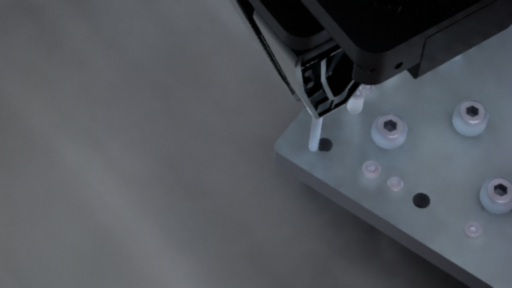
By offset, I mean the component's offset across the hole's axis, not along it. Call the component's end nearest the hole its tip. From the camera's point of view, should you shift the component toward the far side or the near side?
The far side

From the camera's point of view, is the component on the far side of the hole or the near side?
The near side

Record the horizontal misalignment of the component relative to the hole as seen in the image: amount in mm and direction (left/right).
3.7 mm left

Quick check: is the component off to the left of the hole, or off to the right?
It's off to the left.

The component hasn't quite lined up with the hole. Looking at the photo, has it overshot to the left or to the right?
It has overshot to the left.
